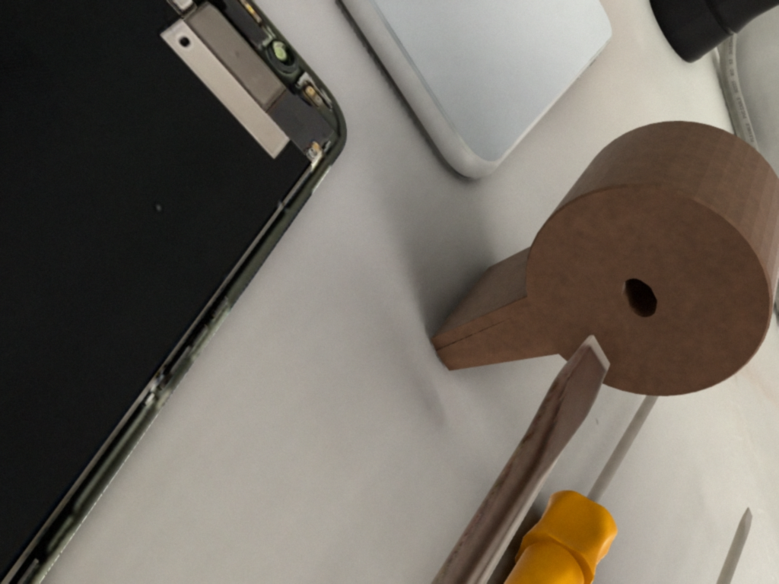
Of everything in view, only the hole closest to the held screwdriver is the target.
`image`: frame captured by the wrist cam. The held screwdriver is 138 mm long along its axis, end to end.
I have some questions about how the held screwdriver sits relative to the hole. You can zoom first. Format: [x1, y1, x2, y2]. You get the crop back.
[379, 150, 779, 550]
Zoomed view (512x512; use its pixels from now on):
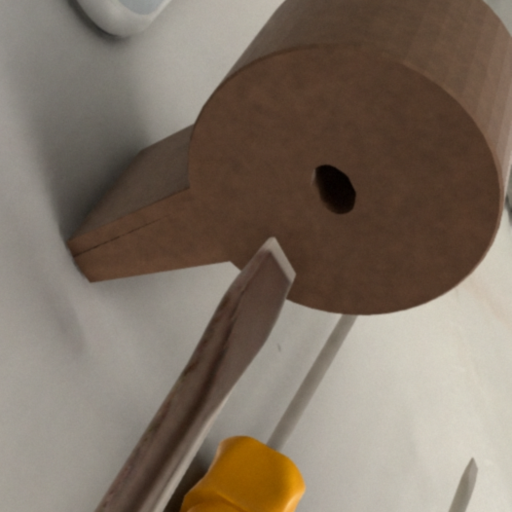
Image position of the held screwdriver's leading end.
(282, 256)
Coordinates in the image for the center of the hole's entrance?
(333, 189)
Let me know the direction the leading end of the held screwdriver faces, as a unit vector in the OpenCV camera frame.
[0.54, -0.58, 0.61]
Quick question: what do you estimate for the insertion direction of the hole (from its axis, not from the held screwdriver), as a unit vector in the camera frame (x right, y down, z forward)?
[0.46, -0.47, 0.76]
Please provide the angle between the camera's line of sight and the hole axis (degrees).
31 degrees
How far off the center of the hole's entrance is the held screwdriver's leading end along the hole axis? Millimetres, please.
27.4 mm
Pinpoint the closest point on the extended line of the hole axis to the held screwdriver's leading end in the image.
(284, 296)
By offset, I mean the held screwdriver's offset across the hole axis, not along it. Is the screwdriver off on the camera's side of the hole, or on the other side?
the camera's side
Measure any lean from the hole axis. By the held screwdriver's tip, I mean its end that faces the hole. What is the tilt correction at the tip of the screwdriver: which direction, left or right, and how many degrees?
Left, 4°
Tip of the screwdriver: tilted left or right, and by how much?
Right by 4°
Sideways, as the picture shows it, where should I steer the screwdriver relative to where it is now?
Further right
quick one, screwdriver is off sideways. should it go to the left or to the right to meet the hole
to the right
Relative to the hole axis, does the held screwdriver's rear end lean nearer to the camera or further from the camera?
further
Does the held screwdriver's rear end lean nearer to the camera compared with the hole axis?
no
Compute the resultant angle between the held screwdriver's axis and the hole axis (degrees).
12 degrees
